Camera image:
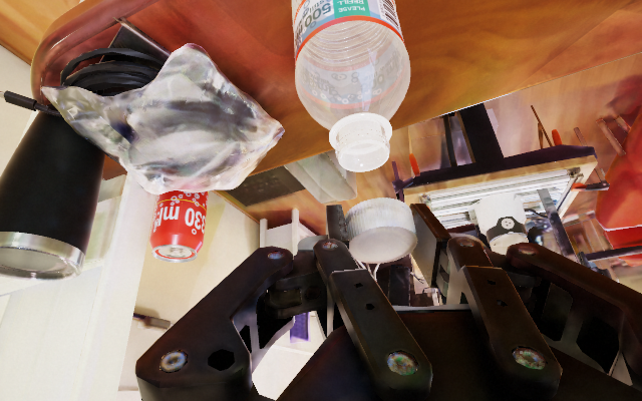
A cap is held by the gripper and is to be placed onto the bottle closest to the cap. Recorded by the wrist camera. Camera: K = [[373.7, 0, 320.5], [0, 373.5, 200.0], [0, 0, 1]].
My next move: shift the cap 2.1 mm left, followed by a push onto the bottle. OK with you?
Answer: Not yet. Tilt the cap's tail end 10 deg away from the camera, pivoting on its leading end. Then make that move, and push it straight on.
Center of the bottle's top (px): (363, 158)
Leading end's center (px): (377, 218)
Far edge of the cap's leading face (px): (379, 237)
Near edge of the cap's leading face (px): (374, 197)
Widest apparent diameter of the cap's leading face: 69 px
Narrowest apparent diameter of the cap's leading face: 40 px
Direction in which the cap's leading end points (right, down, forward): [-0.05, -0.77, 0.64]
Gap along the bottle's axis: 33.8 mm
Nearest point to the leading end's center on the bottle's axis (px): (372, 219)
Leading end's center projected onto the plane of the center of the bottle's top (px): (367, 156)
